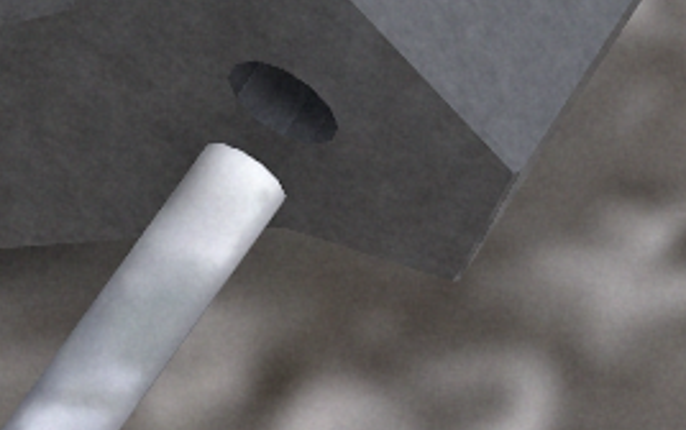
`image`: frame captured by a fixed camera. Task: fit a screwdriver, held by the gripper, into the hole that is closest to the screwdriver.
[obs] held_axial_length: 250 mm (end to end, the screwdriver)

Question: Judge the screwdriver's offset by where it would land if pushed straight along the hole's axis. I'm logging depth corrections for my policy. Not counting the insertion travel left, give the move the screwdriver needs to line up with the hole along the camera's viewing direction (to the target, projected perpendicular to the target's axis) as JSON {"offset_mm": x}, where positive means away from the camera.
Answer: {"offset_mm": 2}
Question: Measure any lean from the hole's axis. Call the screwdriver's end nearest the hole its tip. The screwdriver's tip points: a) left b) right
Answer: b
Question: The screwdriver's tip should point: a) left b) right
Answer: a
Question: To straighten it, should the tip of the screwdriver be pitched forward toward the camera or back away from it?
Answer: The tip should be pitched back away from the camera.
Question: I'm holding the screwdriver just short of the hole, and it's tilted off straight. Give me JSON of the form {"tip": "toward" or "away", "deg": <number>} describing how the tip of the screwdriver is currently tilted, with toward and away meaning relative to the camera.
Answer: {"tip": "toward", "deg": 6}
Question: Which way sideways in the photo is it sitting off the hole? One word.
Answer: right
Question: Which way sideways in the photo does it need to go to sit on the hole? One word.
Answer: left
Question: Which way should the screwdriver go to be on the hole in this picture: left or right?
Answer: left
